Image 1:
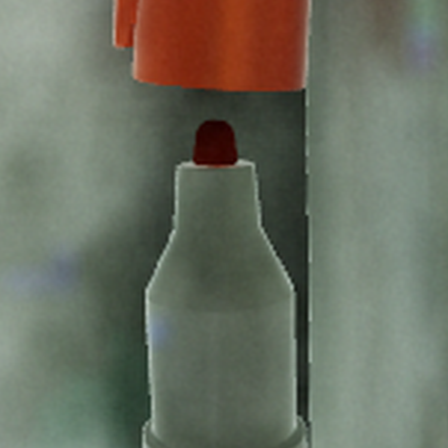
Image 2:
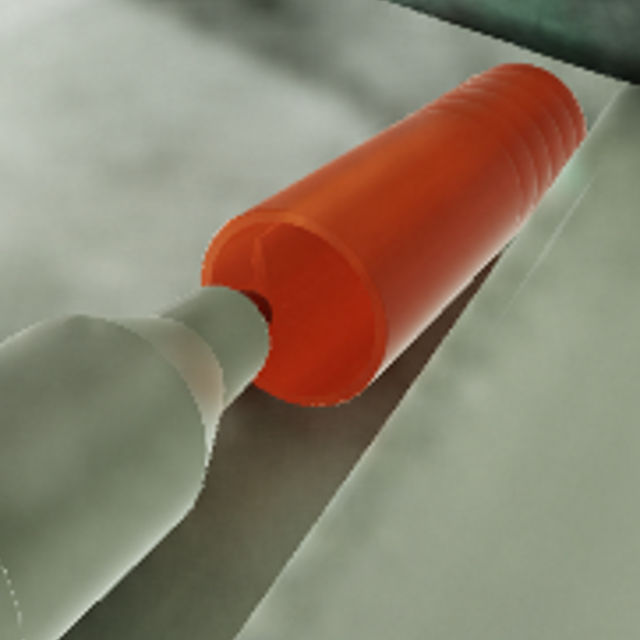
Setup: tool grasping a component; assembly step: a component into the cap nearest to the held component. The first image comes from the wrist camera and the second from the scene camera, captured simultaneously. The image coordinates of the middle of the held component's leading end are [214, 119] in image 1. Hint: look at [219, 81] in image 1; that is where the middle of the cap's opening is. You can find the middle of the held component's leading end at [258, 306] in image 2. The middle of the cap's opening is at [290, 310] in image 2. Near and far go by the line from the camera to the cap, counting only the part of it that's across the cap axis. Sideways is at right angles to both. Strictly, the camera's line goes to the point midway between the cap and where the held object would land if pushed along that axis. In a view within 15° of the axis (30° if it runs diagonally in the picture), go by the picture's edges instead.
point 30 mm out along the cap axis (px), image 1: [203, 381]
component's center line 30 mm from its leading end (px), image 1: [223, 427]
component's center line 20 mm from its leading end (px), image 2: [42, 470]
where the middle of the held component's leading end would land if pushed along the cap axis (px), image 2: [287, 285]
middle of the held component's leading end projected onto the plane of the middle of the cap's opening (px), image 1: [216, 83]

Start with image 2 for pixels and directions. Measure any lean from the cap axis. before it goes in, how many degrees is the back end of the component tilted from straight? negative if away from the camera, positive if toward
+6°

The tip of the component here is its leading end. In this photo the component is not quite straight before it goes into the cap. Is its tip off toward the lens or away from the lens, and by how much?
Away from the lens, 6°

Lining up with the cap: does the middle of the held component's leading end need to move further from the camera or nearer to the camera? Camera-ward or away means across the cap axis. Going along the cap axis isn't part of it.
further

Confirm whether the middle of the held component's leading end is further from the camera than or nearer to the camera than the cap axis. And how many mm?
nearer, 1.2 mm
